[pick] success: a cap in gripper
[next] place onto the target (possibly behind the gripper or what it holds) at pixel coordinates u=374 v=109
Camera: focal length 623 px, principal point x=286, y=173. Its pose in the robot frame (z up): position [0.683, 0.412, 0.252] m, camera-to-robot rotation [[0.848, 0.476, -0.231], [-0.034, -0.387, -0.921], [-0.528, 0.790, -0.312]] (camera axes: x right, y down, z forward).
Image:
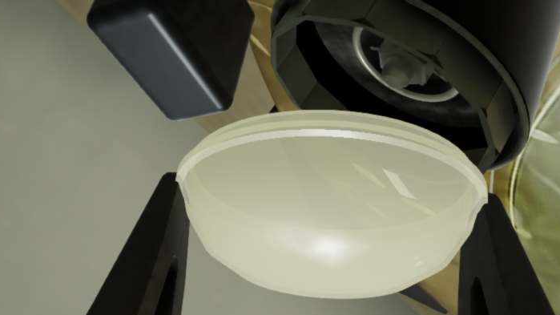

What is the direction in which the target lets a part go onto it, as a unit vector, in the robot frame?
[0.00, 0.00, -1.00]
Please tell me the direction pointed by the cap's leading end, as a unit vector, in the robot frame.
[-0.46, -0.05, -0.89]
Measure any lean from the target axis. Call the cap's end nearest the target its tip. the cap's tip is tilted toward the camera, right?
no
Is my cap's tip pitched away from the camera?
Yes.
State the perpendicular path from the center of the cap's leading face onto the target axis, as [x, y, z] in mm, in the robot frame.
[-0.2, -0.2, 0.0]
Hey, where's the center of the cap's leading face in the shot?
x=329, y=182
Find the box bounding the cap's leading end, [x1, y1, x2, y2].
[189, 109, 475, 231]
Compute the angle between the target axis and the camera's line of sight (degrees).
63°
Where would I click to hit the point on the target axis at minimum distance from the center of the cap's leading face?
x=328, y=182
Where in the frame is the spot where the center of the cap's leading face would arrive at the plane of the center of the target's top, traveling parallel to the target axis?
x=376, y=109
